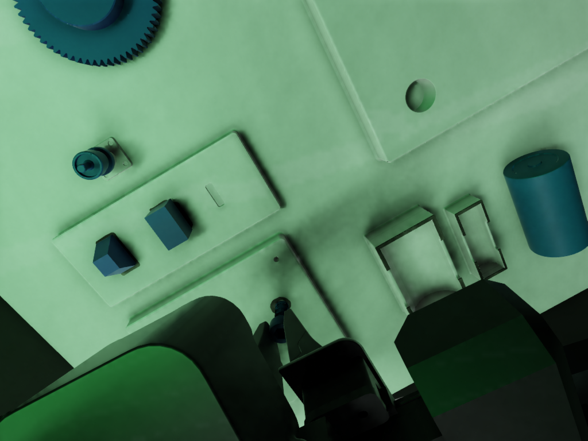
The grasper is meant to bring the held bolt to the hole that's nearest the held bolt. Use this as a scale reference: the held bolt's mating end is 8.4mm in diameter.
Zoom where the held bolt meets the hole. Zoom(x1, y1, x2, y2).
zoom(230, 260, 330, 360)
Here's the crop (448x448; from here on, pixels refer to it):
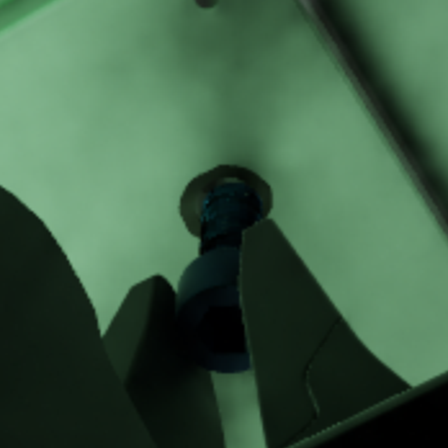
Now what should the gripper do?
Swing the held bolt's back end 6 degrees to the right, pivoting on its leading end. Move the held bolt 0.0008 m to the left and 0.0024 m away from the viewer. Then guide it straight in.
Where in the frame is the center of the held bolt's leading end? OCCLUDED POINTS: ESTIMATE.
[232, 206]
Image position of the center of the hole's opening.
[226, 205]
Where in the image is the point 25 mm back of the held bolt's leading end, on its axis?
[229, 316]
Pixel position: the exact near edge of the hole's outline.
[221, 178]
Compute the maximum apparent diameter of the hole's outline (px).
63 px
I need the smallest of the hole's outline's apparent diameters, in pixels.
54 px
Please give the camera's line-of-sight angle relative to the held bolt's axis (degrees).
31 degrees
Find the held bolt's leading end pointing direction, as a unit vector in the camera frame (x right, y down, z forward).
[-0.02, -0.31, 0.95]
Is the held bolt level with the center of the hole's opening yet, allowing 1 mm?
no
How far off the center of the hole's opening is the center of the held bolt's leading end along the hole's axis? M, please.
0.0044 m
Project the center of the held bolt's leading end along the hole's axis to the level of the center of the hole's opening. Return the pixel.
[229, 189]
